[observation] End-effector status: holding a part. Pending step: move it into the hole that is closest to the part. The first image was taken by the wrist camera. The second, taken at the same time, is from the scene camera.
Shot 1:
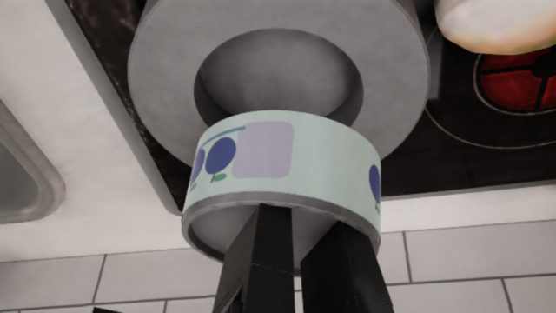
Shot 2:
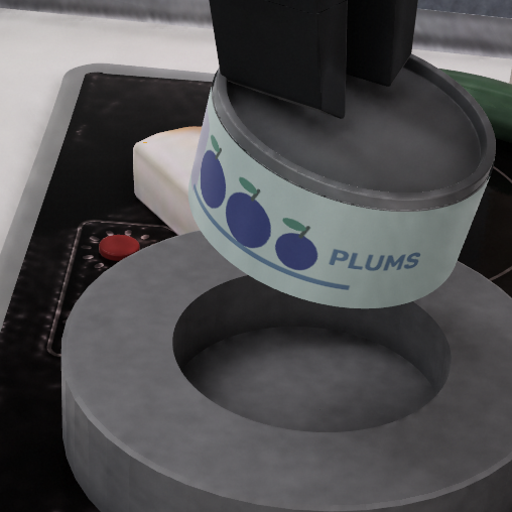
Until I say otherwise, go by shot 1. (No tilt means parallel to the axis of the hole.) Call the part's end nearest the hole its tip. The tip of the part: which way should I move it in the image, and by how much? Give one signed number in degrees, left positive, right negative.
5°
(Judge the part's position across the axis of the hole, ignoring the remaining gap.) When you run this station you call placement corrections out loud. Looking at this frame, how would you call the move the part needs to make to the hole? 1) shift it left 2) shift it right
1
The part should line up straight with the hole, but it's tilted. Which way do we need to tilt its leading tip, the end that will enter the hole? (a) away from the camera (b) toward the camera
a
